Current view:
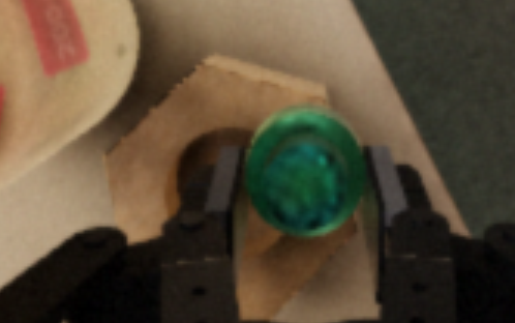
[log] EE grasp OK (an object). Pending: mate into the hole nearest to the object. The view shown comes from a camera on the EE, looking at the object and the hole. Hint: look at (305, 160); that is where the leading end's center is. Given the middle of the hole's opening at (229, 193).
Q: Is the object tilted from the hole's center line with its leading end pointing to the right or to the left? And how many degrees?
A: 1 deg left
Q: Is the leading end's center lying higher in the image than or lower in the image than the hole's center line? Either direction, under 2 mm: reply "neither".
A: Higher
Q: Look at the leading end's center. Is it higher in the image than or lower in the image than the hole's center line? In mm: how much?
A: 9.5 mm higher
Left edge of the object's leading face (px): (248, 161)
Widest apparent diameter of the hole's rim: 135 px
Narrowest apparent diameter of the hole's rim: 129 px
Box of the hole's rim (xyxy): [164, 127, 294, 261]
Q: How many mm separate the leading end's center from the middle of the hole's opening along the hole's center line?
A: Can't tell exactly at this size: roughly 0 to 17 mm. A closer look would help.
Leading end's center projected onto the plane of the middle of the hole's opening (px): (305, 158)
